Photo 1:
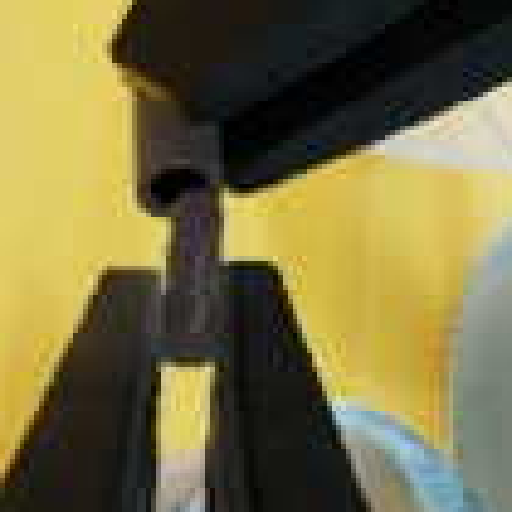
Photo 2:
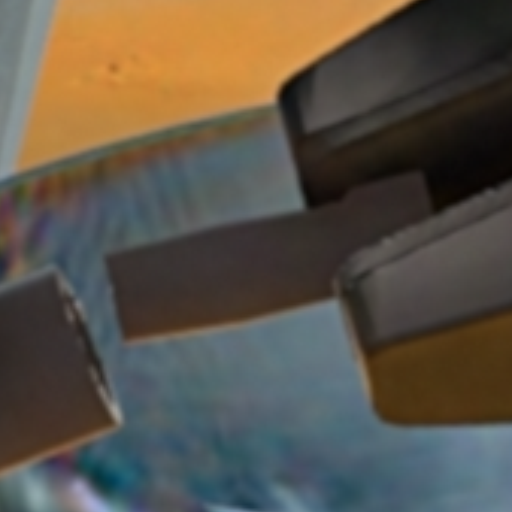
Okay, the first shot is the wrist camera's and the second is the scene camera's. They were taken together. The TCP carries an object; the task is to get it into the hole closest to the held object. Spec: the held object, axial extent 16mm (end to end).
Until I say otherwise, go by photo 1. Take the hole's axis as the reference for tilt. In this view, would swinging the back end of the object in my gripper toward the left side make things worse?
Yes

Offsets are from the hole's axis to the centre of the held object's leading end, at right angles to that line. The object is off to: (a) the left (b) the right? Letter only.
b

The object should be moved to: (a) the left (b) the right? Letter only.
a

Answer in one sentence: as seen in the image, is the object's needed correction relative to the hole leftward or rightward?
Its needed correction is leftward.

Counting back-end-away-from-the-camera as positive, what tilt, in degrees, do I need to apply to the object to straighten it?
-8 degrees
